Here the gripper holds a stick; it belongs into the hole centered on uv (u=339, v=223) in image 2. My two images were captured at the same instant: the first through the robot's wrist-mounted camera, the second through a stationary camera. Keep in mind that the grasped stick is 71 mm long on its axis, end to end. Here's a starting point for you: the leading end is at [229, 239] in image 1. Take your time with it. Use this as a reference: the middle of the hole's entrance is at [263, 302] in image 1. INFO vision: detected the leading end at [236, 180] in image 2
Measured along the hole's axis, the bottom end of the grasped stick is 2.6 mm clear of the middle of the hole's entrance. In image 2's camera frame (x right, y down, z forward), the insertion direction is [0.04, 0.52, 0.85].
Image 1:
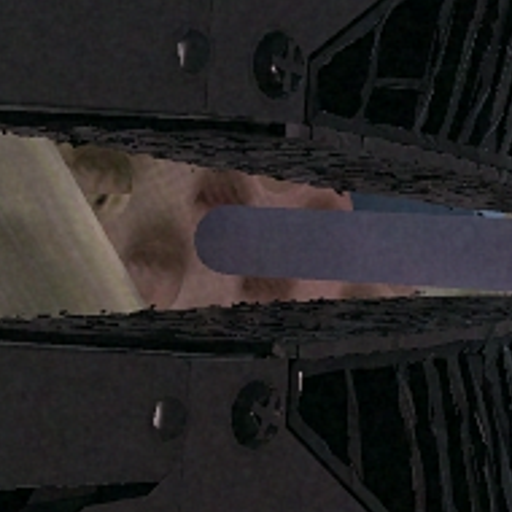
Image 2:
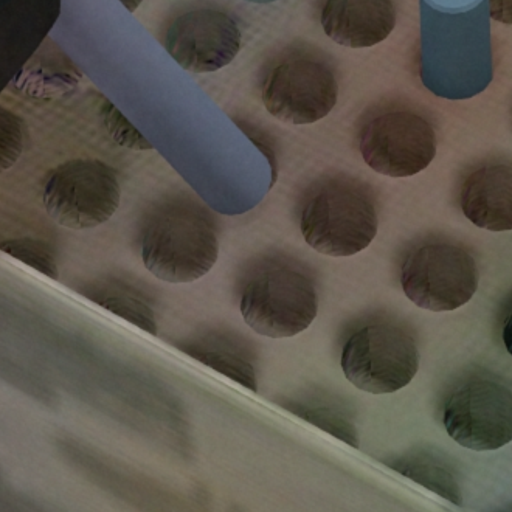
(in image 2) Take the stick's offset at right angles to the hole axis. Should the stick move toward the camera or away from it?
toward
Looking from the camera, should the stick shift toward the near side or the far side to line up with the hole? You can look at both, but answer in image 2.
Near side
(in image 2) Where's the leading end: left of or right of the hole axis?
left
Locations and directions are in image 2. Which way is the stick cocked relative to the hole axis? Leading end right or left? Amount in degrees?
right, 19 degrees
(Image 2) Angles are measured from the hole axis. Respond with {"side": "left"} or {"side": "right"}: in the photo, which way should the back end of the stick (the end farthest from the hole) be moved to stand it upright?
{"side": "right"}
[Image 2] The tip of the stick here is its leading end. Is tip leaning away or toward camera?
away
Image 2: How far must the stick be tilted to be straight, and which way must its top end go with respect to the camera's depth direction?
5 degrees, top end away from the camera
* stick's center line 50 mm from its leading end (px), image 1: [500, 254]
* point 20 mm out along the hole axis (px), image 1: [405, 310]
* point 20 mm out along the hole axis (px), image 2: [332, 130]
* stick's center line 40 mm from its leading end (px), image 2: [98, 33]
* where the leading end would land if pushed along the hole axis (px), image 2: [237, 192]
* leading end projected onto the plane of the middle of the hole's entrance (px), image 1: [210, 238]
